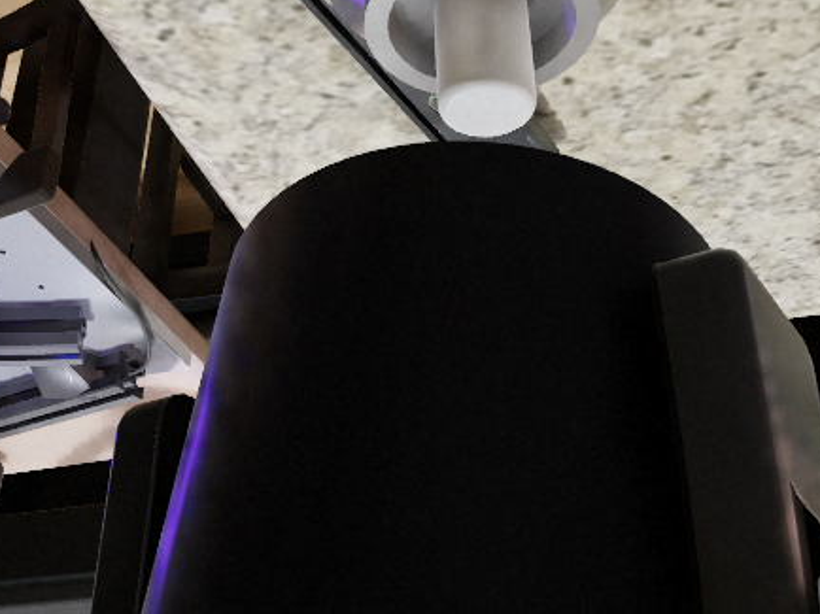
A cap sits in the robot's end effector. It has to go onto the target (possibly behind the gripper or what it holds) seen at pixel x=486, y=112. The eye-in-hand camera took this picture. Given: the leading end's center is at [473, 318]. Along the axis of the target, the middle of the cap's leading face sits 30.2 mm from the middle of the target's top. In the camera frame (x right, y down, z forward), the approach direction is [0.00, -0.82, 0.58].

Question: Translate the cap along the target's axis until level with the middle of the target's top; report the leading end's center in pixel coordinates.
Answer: [461, 89]

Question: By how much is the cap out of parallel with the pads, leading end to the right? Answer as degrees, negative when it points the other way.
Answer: 0

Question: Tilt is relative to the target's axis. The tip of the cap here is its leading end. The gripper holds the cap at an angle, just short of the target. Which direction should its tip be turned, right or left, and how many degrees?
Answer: Left, 5 degrees

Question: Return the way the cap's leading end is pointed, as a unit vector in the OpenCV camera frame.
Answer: [0.10, -0.70, 0.71]

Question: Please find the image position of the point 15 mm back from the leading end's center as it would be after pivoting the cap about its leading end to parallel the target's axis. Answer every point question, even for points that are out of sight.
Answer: [481, 457]

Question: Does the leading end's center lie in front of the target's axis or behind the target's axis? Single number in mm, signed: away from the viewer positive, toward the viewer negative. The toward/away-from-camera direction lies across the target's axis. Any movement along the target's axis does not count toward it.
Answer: -4.7

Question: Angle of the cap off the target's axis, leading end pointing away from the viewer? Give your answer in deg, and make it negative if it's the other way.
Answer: 10

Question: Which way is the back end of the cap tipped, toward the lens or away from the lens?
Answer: Toward the lens

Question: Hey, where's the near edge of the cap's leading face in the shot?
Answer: [465, 137]
